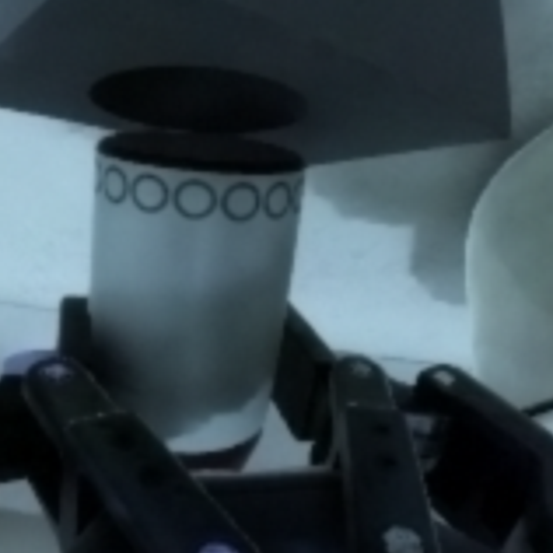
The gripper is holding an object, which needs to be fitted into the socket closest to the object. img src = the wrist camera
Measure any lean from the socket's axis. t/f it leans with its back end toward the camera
false
